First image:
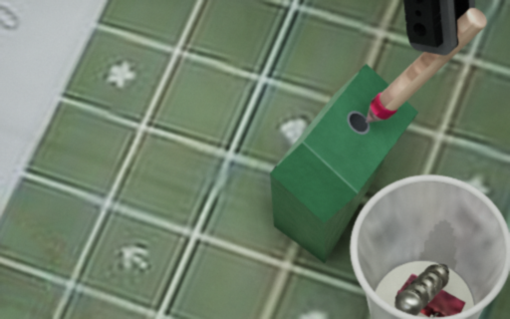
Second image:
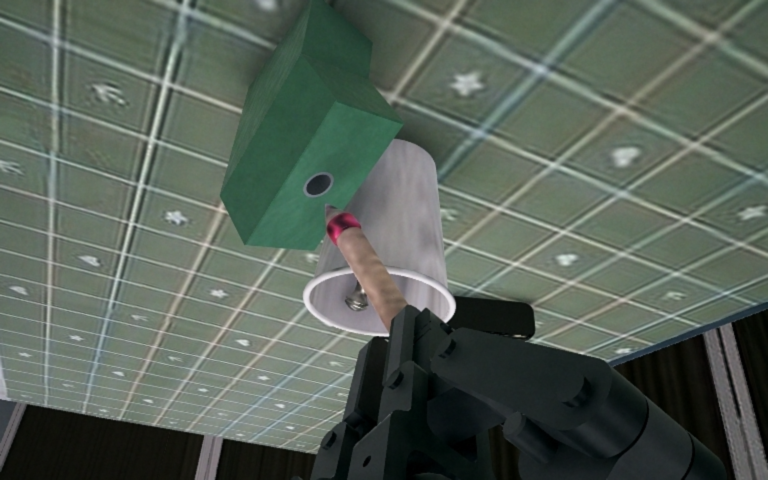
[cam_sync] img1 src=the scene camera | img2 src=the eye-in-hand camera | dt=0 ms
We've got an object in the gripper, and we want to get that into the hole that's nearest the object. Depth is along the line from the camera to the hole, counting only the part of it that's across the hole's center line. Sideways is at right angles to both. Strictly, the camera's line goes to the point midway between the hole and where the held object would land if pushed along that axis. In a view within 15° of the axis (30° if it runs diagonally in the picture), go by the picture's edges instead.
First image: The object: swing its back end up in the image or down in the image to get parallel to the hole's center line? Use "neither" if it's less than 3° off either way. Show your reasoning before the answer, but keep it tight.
Leading end at x=366, y=122
50 mm back along its center line: x=425, y=67
If it were straight, that would be at x=425, y=67
The difference has a component of 0.8 px up in the image
At about 2.19 px/mm, that's 0.8 / 2.19 = 0.4 mm
Its back end leans asin(0.4 / 50) = 0° that way
=> neither
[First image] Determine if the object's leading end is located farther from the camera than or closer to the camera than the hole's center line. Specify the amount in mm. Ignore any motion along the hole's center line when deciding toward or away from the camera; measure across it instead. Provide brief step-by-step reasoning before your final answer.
The first image: leading end at x=366, y=122, hole at x=358, y=122
The second image: leading end at x=326, y=204, hole at x=318, y=184
Let g be the gap along the axis, d the offset away from the first image's camera, and s the offset downward in the first image
s ≈ 2.5 mm
In the first image it looks 3.0 mm out along the axis: 0.73 g + 0.68 d = 3.0
In the second image it looks 7.7 mm out along the axis: 0.77 g - 0.3 d + 0.57 s = 7.7
Solving: g = 7.0 mm, d = -3.1 mm
=> 3.1 mm closer
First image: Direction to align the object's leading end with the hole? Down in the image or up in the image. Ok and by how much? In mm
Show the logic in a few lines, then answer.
Leading end at x=366, y=122, hole at x=358, y=122
Gap along the axis ≈ 7.0 mm
Pushed straight in, it lands at x=358, y=129
Its miss has a component of 5.2 px down in the image
Scale that way ≈ 2.08 px/mm
Offset = 5.2 / 2.08 = 2.5 mm
=> 2.5 mm up
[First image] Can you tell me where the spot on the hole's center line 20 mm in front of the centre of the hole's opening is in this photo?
x=381, y=101
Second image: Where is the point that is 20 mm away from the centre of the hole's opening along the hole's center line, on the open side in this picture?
x=341, y=219
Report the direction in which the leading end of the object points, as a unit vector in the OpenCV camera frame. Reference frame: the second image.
[-0.47, -0.70, 0.53]
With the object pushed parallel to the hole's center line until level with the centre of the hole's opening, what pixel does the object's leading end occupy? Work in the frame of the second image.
x=318, y=192
